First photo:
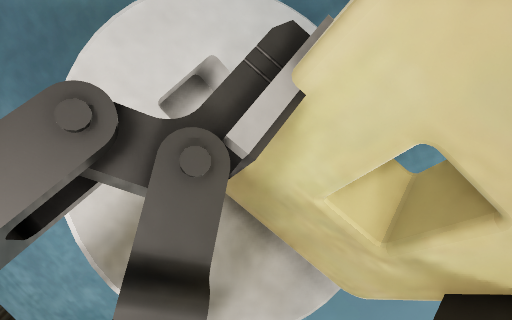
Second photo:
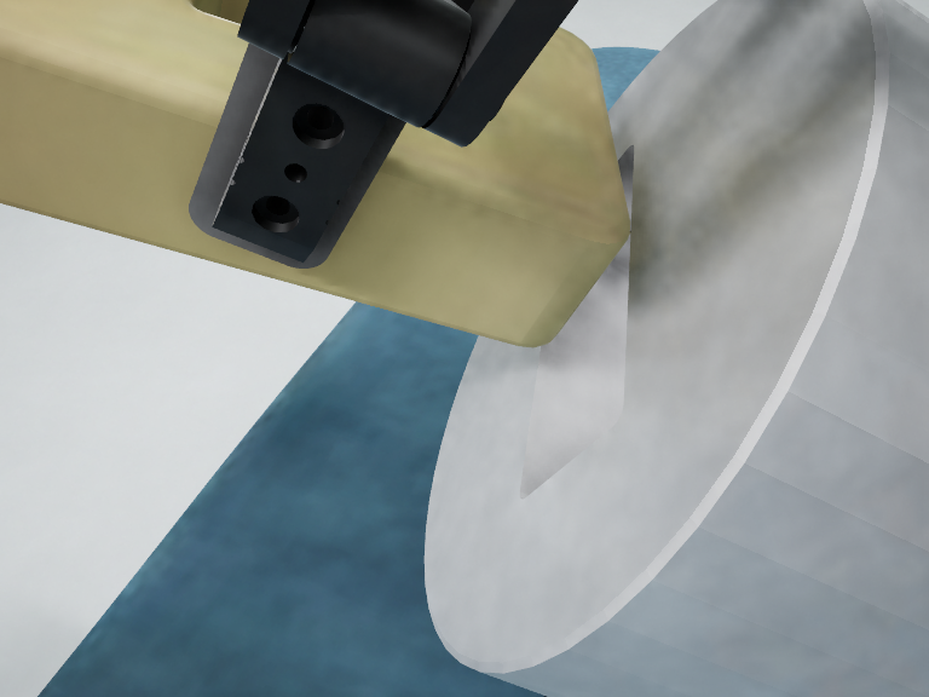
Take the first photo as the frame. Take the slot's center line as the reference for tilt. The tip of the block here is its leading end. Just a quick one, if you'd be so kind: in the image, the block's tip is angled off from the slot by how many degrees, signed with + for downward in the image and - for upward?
+9°
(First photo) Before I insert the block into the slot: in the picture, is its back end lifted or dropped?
Lifted
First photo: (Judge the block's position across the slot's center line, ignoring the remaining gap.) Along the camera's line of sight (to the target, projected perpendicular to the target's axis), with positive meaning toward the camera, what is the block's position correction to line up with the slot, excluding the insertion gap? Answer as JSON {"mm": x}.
{"mm": 10.3}
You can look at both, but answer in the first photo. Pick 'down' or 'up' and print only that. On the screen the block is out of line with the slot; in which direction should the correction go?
up
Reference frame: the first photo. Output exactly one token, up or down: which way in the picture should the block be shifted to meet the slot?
up
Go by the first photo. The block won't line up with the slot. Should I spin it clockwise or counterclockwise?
Spin it 3° clockwise.
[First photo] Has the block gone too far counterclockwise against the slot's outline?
Yes
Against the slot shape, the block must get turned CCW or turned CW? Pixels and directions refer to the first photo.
CW
